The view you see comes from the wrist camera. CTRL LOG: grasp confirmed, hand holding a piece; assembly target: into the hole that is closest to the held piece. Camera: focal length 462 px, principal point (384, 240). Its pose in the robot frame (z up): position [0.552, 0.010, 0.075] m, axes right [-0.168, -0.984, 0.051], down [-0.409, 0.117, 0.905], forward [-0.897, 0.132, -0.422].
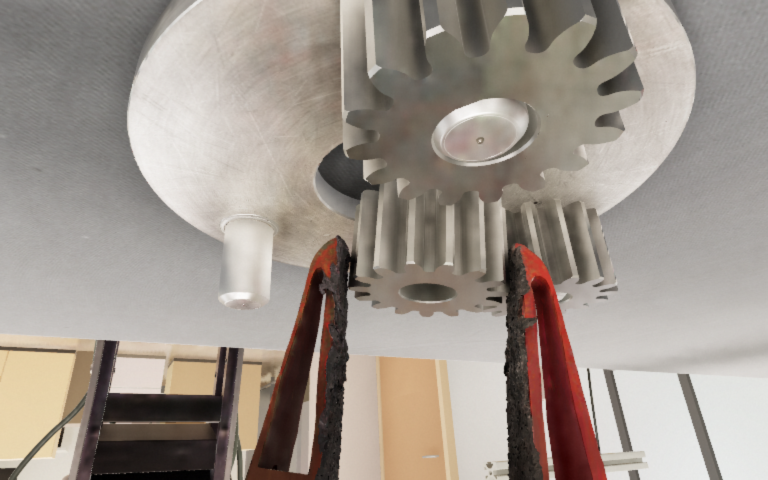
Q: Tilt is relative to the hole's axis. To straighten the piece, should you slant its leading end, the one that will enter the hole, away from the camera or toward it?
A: toward

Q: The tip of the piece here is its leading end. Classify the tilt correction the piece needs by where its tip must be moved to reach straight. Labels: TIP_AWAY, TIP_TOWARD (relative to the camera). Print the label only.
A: TIP_TOWARD

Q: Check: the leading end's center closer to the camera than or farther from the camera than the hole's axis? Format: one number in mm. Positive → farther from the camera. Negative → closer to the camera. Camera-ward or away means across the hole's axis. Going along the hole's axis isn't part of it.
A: 10

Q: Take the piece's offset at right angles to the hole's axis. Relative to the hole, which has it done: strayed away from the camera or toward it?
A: away

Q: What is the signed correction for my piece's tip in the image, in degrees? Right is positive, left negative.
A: -6°

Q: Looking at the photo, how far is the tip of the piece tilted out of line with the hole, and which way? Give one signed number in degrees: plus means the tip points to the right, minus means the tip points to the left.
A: 6°

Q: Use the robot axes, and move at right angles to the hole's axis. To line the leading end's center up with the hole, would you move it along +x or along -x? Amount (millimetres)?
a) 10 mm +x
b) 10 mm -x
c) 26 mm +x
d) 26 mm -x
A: a

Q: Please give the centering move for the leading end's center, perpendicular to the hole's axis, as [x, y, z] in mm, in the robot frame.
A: [9.9, 4.8, 0.0]

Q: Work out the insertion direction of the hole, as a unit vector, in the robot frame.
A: [0.00, 0.00, -1.00]

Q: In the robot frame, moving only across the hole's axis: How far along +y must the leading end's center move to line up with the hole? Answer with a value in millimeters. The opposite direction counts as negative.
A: 5
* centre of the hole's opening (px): (407, 184)
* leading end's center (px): (429, 211)
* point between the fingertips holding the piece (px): (428, 252)
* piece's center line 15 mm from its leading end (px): (428, 258)
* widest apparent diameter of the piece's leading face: 149 px
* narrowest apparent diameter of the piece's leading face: 73 px
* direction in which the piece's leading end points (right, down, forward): [0.06, -0.90, 0.43]
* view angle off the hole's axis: 58°
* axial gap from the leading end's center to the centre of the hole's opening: 4 mm
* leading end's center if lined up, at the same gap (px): (409, 196)
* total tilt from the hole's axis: 6°
